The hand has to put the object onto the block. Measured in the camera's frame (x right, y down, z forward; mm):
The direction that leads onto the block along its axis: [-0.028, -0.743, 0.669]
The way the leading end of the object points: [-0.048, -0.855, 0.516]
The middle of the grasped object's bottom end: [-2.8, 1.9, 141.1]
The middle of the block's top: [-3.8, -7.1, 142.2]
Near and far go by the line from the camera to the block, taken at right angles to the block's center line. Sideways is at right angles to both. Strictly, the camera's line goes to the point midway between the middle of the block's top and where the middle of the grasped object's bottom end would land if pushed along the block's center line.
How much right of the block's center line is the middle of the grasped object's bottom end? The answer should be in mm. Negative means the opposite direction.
0.9
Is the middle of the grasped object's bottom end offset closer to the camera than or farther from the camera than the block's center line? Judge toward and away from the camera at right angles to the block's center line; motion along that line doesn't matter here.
farther
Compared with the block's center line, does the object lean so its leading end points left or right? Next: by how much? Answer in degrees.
1.2° left
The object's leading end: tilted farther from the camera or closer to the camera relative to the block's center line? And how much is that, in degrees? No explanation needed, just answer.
10.9° closer
